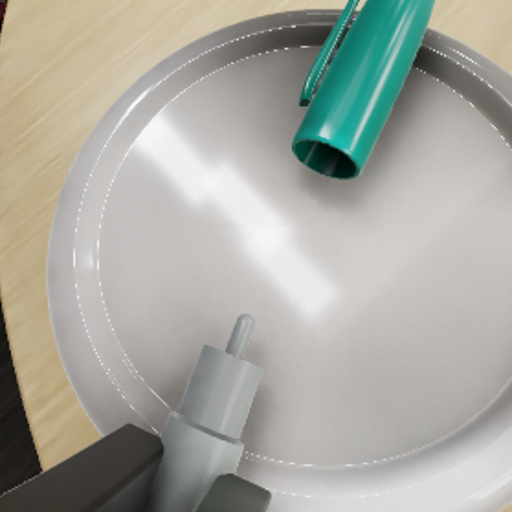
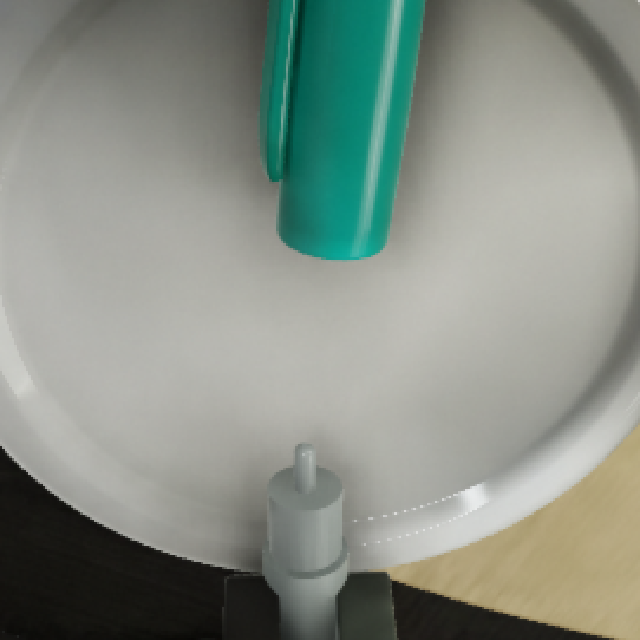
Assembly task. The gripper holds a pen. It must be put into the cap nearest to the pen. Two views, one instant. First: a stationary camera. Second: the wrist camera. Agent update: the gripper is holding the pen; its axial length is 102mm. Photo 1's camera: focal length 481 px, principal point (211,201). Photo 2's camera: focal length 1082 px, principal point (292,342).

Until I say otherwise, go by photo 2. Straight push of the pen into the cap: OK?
Not yet. Tilt the pen's back end 6 degrees left, pivoting on its leading end. Then guide it straight in.
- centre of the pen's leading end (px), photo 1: (248,313)
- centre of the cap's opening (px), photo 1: (324,159)
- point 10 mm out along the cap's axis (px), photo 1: (299,211)
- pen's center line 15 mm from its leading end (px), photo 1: (211,414)
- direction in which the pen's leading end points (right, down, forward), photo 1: [0.37, -0.88, 0.31]
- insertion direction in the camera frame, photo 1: [0.46, -0.85, 0.26]
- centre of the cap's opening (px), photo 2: (331,236)
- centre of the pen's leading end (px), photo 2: (304,444)
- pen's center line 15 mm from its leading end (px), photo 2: (305,539)
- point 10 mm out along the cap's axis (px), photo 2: (321,315)
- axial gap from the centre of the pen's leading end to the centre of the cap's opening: 28 mm
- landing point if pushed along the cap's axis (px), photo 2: (330,236)
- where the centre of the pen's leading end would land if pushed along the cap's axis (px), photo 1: (323,159)
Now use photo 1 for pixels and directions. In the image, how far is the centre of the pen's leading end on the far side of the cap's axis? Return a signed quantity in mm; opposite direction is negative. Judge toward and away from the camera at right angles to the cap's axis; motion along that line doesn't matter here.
0
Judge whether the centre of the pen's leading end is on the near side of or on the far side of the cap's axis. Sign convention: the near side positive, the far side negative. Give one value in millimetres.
0
